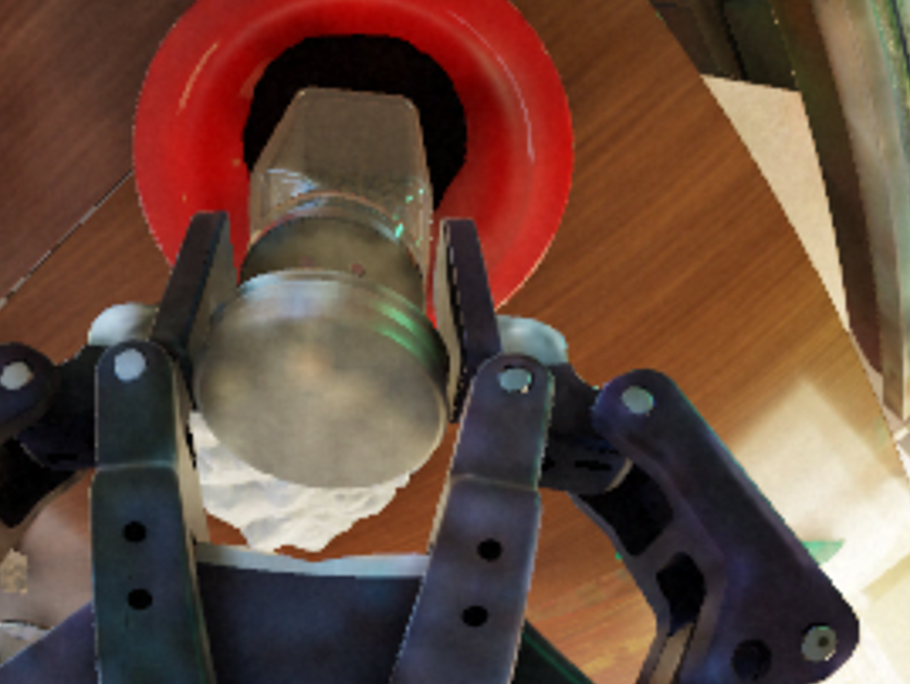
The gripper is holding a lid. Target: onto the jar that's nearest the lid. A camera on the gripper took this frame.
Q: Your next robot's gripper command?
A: Swing the lid's tail end 6° toward the viewer, pivoting on its leading end. Shift the lid 0.5 mm to the left. Then slide it straight on.
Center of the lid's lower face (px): (327, 369)
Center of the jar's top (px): (331, 306)
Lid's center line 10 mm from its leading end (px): (323, 408)
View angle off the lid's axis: 44°
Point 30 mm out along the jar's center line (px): (321, 392)
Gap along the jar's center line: 22.7 mm
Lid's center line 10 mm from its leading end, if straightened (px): (323, 403)
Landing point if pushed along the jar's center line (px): (333, 307)
